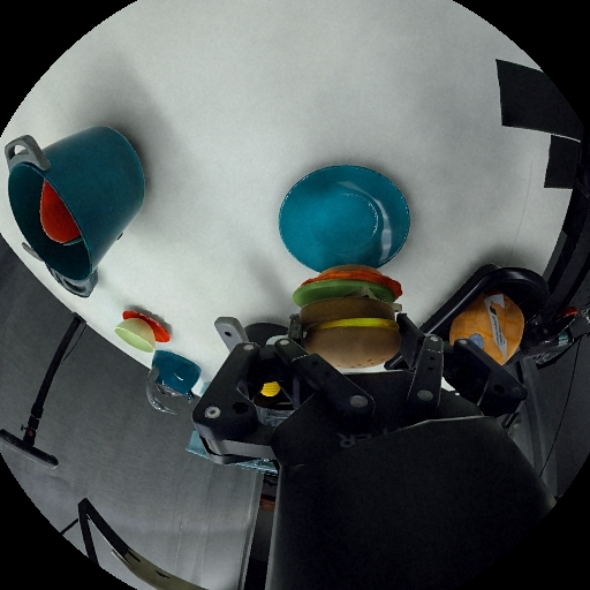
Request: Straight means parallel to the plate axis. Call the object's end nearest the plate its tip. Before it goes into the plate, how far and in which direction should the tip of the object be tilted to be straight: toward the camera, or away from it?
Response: 20° away from the camera
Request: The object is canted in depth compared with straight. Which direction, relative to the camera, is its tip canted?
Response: Toward the camera
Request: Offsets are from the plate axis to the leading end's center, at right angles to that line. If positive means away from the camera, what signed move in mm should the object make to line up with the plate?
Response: -29.5 mm
